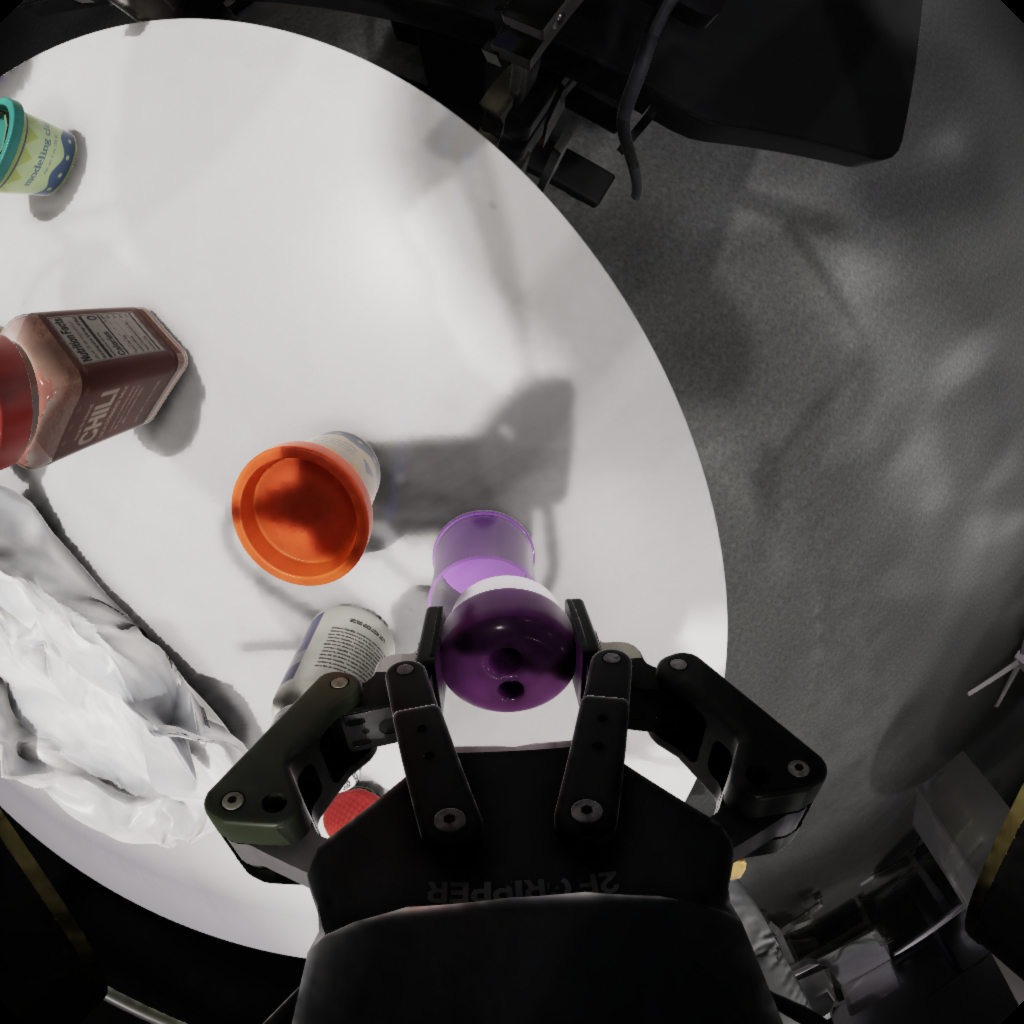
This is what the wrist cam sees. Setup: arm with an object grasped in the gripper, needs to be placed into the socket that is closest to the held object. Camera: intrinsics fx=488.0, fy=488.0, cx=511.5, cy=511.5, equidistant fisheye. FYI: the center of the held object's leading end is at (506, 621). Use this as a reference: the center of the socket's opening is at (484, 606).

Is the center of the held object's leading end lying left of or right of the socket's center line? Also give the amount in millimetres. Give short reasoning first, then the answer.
Leading end at (506, 621), socket at (484, 606)
Gap along the axis ≈ 10.1 mm
Pushed straight in, it lands at (504, 606)
Its miss has a component of 20.2 px right
Scale that way ≈ 2.63 px/mm
Offset = 20.2 / 2.63 = 7.7 mm
=> right, 7.7 mm
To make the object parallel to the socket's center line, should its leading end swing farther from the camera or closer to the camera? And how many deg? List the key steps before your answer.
If it were straight, the object would be seen about 34° from end-on
It's seen about 38° from end-on
Its tail end leans 38 - 34 = 4° farther from the camera, so its leading end points closer to the camera
=> farther, 4°
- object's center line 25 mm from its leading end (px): (508, 668)
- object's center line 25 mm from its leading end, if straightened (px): (510, 664)
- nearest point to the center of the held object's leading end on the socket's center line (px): (484, 621)
